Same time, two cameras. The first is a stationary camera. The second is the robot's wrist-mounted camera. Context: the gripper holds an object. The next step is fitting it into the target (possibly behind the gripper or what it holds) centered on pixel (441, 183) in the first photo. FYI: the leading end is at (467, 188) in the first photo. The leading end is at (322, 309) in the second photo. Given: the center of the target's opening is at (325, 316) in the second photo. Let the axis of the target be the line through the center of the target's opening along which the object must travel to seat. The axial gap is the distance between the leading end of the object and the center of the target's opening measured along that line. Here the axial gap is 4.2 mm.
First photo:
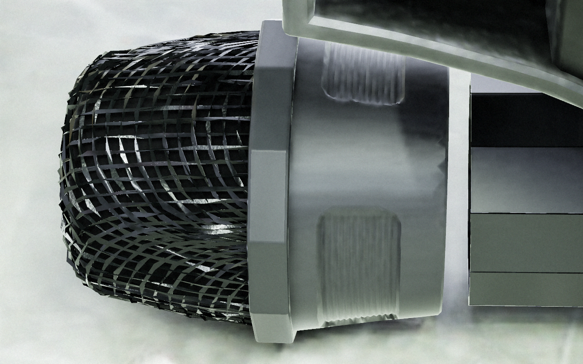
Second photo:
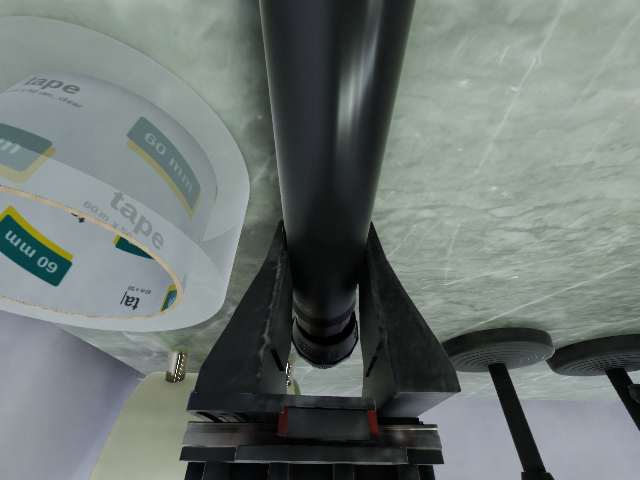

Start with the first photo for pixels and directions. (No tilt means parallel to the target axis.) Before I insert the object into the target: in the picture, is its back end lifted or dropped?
Lifted
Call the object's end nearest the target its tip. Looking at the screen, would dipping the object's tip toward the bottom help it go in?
No
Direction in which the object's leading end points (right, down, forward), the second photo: [-0.01, 0.62, 0.78]
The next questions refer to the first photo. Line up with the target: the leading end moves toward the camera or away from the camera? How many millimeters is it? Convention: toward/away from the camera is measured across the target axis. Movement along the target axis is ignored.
Toward, 3.1 mm
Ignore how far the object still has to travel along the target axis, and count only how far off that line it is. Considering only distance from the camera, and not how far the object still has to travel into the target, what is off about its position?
It is too far from the camera
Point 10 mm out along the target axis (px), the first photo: (506, 184)
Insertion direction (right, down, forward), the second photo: [-0.02, 0.65, 0.76]
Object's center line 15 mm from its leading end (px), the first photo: (563, 187)
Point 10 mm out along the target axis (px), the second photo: (326, 309)
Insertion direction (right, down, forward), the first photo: [-1.00, -0.03, 0.07]
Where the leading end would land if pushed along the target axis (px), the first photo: (441, 187)
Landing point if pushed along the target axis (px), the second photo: (322, 312)
